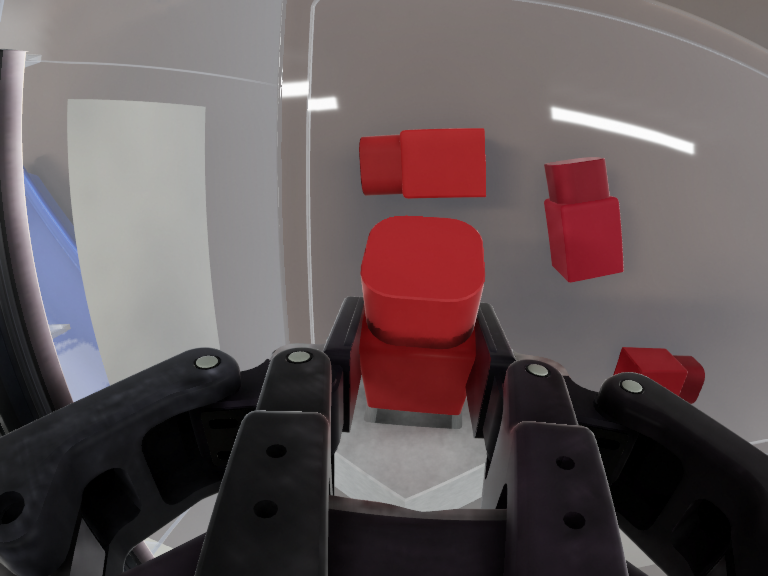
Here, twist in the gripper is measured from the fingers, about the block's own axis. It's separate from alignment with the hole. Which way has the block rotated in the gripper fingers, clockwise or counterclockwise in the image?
Clockwise
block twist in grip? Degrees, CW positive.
+2°
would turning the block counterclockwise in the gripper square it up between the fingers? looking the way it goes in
yes
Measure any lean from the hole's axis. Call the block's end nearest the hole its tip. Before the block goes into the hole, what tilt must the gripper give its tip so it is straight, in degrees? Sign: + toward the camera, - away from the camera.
+10°
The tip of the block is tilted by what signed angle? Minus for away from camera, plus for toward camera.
-10°
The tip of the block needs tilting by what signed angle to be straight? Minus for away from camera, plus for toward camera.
+10°
